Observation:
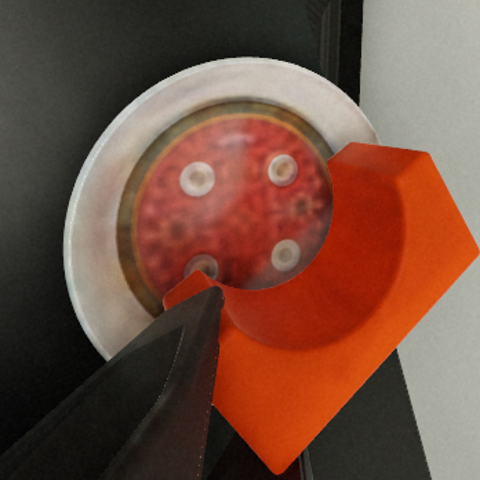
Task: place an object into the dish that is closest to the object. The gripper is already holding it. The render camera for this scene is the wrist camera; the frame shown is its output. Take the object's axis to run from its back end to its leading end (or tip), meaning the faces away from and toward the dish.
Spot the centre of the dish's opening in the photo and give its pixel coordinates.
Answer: (258, 231)

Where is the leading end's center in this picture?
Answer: (294, 254)

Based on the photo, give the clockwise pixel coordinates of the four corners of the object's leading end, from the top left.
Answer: (158, 297), (351, 138), (398, 221), (230, 383)

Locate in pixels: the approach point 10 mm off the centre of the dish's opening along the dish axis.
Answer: (274, 242)

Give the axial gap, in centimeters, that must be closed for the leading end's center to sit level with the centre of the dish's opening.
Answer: 0.28 cm

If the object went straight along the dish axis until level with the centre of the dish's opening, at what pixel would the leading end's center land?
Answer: (289, 251)

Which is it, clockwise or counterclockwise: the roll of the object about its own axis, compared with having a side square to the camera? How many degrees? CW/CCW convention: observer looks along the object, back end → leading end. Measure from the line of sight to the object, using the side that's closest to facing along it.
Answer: clockwise, 16°

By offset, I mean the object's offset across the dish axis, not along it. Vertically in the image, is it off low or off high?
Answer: Low

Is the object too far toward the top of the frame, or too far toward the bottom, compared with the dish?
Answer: Too far toward the bottom

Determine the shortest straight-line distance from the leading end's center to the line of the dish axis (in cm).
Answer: 1.06 cm
